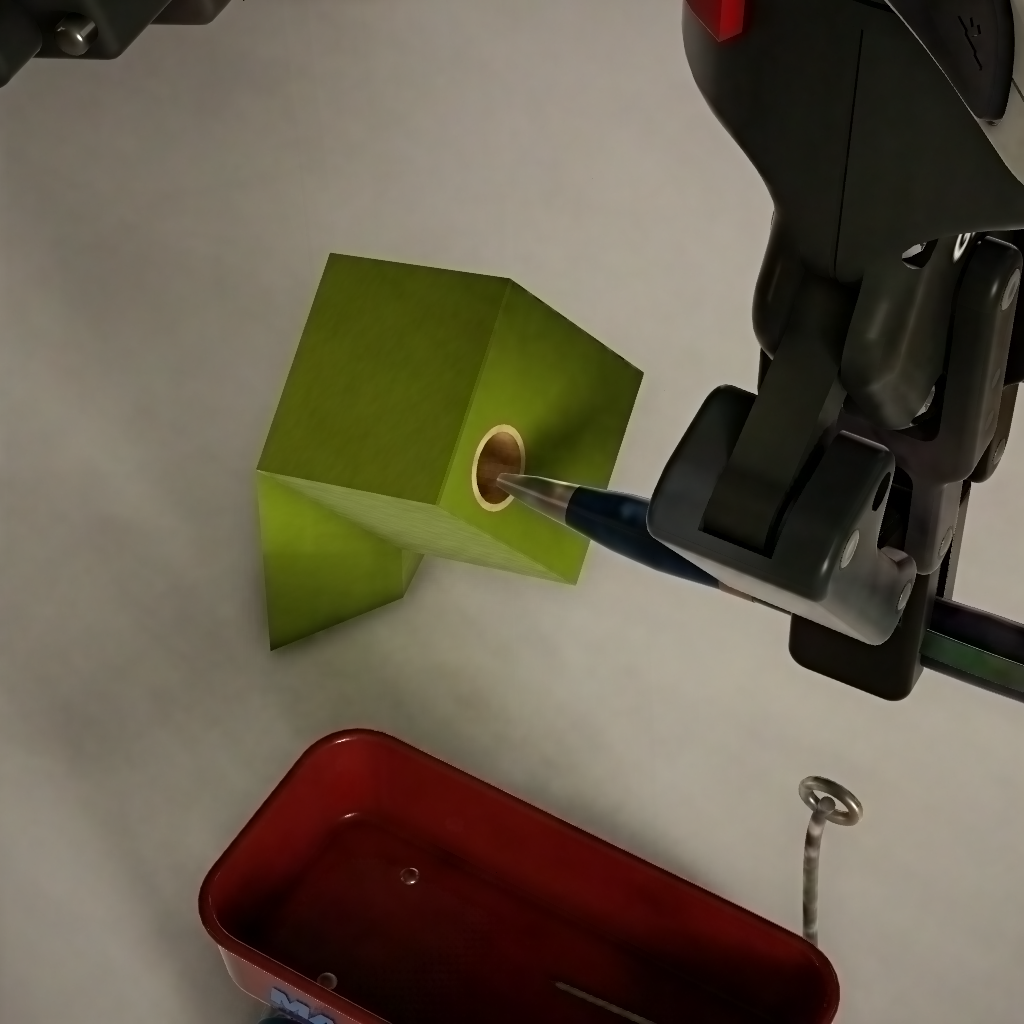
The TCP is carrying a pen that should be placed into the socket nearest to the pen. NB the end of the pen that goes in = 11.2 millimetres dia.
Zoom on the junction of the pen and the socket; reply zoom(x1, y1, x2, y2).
zoom(420, 360, 660, 600)
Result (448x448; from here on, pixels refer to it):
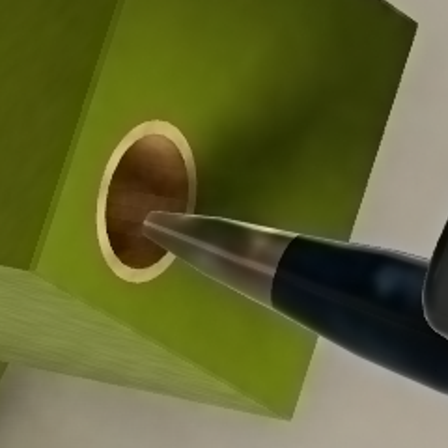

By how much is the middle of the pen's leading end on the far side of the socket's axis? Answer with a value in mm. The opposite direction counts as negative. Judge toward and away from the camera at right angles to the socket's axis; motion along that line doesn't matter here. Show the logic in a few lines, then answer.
Leading end at (148, 223), socket at (147, 201)
Gap along the axis ≈ 1.8 mm
Pushed straight in, it lands at (133, 220)
Its miss has a component of 10.5 px towards the camera
Scale that way ≈ 6.35 px/mm
Offset = 10.5 / 6.35 = 1.7 mm
=> -1.7

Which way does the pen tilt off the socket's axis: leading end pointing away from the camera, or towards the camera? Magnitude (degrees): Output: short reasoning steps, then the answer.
Leading end at (148, 223)
20 mm back along its center line: (338, 290)
If it were straight, that would be at (323, 256)
The difference has a component of 27.9 px away from the camera
At about 6.19 px/mm, that's 27.9 / 6.19 = 4.5 mm
Its back end leans asin(4.5 / 20) = 13° that way, so its leading end points towards the camera
=> Towards, 13°

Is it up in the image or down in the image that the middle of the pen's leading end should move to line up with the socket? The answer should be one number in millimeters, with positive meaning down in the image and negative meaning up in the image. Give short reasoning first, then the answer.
Leading end at (148, 223), socket at (147, 201)
Gap along the axis ≈ 1.8 mm
Pushed straight in, it lands at (133, 220)
Its miss has a component of 20.9 px down in the image
Scale that way ≈ 10.74 px/mm
Offset = 20.9 / 10.74 = 1.9 mm
=> -1.9
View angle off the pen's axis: 67°
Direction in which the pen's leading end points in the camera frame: [-0.87, -0.31, 0.38]
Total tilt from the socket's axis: 15°
